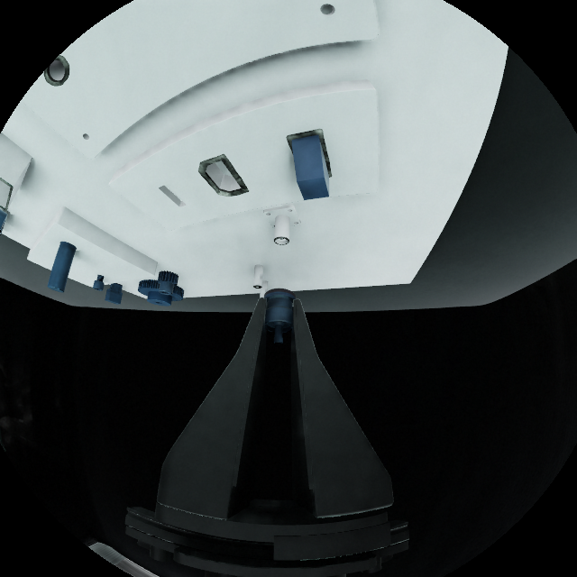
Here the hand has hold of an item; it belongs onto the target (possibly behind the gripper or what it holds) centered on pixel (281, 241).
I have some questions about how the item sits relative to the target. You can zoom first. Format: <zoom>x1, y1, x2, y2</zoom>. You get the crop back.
<zoom>190, 190, 380, 380</zoom>
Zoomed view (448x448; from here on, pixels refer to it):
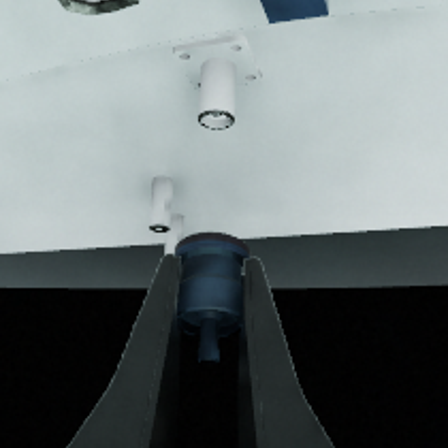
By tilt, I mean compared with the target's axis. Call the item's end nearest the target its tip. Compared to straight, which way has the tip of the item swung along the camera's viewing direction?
Away from the camera
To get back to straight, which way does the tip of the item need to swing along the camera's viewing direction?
Toward the camera
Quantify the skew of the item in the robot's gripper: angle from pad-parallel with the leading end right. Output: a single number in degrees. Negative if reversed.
0
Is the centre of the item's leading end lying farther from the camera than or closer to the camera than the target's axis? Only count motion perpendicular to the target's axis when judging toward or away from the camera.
Closer
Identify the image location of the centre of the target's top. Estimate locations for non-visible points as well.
(216, 121)
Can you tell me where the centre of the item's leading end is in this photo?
(212, 251)
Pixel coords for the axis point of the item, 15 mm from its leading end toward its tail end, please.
(209, 325)
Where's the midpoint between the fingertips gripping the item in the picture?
(215, 278)
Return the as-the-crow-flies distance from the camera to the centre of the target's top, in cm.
12.1 cm
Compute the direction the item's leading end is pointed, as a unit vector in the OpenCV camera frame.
[0.01, -0.84, 0.55]
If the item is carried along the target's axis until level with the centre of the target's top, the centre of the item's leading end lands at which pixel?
(219, 98)
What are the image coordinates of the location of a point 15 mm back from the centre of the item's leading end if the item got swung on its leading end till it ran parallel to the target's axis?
(209, 331)
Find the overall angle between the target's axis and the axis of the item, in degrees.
16
